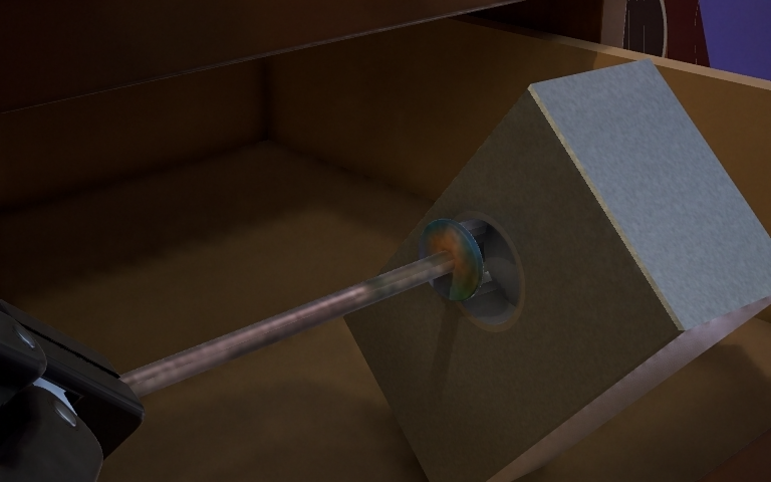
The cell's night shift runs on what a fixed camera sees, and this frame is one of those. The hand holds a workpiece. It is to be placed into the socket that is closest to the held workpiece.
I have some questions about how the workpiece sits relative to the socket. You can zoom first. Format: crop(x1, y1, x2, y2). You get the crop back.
crop(80, 32, 530, 482)
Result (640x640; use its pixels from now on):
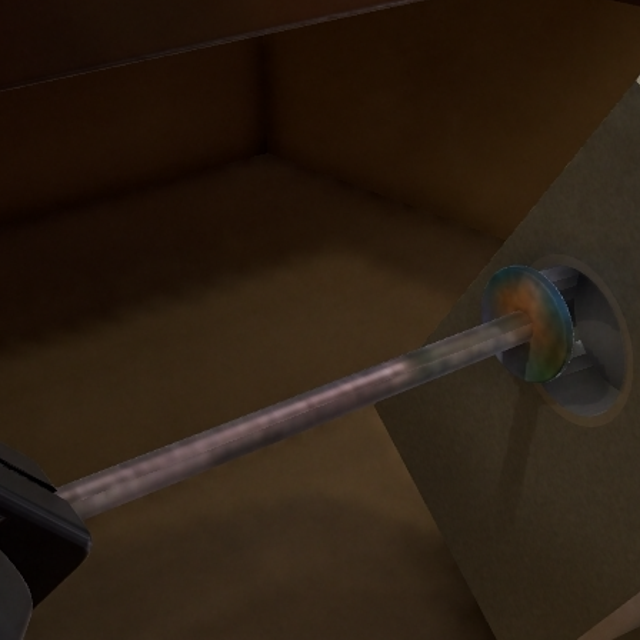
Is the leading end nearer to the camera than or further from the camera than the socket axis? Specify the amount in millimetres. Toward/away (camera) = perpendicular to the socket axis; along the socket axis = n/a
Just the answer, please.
Further, 4 mm
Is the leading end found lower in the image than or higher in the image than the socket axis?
Higher
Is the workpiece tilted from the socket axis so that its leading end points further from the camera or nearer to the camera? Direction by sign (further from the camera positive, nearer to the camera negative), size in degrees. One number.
4.3
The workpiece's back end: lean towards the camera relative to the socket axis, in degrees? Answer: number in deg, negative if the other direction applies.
4.3
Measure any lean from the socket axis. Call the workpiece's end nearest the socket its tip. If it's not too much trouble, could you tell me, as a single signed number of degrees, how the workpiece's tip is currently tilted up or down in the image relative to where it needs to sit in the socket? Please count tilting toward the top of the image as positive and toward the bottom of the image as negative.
+3.1°
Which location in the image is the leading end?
(530, 322)
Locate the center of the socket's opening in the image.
(571, 341)
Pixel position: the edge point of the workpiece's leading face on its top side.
(509, 265)
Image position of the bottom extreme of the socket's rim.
(595, 415)
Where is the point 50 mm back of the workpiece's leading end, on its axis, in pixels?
(276, 423)
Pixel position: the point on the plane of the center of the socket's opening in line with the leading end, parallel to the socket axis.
(547, 317)
